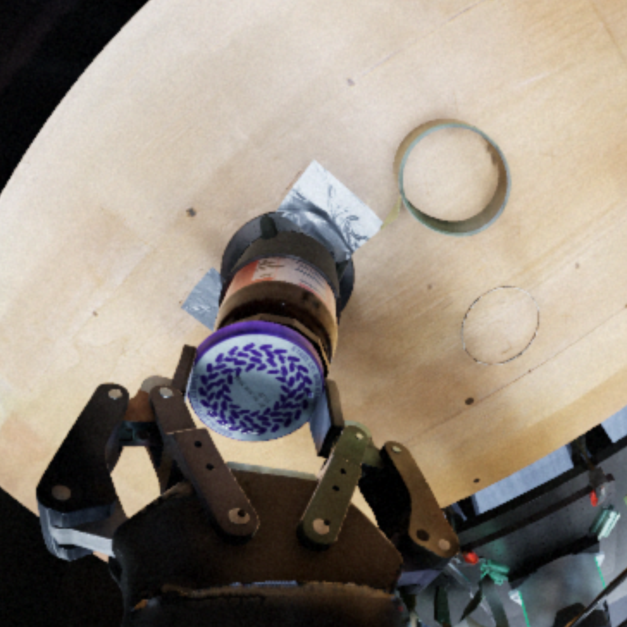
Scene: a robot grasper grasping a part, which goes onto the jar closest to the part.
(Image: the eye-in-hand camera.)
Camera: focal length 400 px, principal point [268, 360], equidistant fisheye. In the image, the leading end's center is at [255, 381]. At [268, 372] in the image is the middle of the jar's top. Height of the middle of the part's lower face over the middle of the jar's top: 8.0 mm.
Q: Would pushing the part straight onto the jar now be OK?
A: No. Tilt the part's tail end 8° left and 2° farther from the camera, pivoting on its leading end. Shift the part 5.5 mm right and 1.0 mm closer to the camera. Then slide it straight on.
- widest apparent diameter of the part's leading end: 136 px
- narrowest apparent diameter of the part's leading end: 111 px
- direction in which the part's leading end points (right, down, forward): [-0.05, -0.54, 0.84]
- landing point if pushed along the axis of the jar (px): [257, 372]
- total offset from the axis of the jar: 5.6 mm
